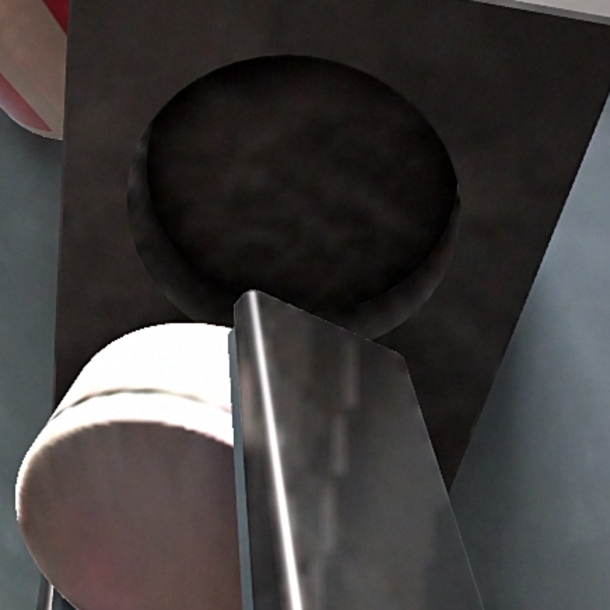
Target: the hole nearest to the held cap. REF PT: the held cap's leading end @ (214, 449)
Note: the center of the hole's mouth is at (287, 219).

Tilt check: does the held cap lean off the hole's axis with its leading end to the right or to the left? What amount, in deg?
right, 5°
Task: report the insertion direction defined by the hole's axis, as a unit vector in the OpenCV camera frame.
[0.20, -0.56, 0.80]
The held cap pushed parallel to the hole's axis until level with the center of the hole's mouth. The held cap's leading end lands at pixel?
(236, 367)
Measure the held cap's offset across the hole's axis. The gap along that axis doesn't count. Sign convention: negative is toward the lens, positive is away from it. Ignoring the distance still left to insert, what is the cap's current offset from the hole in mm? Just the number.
26.2
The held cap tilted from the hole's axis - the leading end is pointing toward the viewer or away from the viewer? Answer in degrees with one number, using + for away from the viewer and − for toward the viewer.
1
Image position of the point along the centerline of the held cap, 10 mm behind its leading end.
(193, 500)
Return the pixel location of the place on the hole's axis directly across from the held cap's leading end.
(269, 293)
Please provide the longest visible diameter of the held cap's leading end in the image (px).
308 px
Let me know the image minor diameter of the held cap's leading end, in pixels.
228 px
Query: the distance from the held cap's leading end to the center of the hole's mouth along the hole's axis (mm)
18.5 mm
